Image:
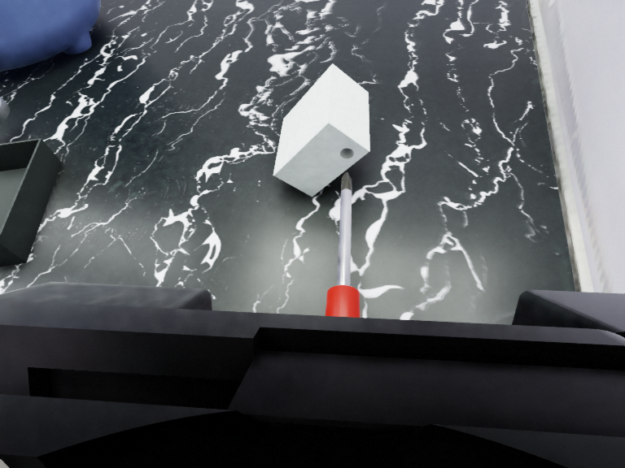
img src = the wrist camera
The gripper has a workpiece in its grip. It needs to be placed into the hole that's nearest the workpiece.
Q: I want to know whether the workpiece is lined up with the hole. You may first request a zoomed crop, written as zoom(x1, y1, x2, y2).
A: zoom(290, 120, 390, 220)
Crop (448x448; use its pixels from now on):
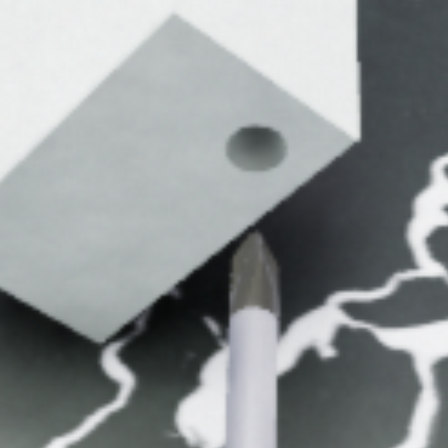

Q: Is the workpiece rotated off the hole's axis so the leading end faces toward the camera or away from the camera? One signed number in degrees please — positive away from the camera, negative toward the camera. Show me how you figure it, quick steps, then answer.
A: Leading end at [256, 234]
30 mm back along its center line: [250, 411]
If it were straight, that would be at [251, 418]
The difference has a component of 7.6 px toward the camera
At about 5.27 px/mm, that's 7.6 / 5.27 = 1.4 mm
Its back end leans asin(1.4 / 30) = 3° that way, so its leading end points away from the camera
Final answer: +3

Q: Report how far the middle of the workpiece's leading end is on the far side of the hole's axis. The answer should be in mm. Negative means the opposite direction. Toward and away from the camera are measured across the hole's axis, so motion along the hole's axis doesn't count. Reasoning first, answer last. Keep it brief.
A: Leading end at [256, 234], hole at [256, 149]
Gap along the axis ≈ 18.7 mm
Pushed straight in, it lands at [258, 134]
Its miss has a component of 14.7 px toward the camera
Scale that way ≈ 5.58 px/mm
Offset = 14.7 / 5.58 = 2.6 mm
Final answer: -2.6

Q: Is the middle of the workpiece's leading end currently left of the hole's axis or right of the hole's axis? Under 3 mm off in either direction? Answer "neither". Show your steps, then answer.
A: Leading end at [256, 234], hole at [256, 149]
Gap along the axis ≈ 18.7 mm
Pushed straight in, it lands at [258, 134]
Its miss has a component of 2.1 px right
Scale that way ≈ 7.4 px/mm
Offset = 2.1 / 7.4 = 0.3 mm
Final answer: neither

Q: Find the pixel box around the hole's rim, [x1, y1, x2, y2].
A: [225, 125, 287, 172]

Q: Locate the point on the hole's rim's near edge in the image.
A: [256, 125]

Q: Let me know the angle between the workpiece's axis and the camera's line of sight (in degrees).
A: 43

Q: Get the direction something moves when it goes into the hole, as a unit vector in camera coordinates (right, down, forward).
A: [0.07, -0.82, 0.57]

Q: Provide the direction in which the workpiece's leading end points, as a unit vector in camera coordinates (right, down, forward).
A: [0.08, -0.79, 0.61]
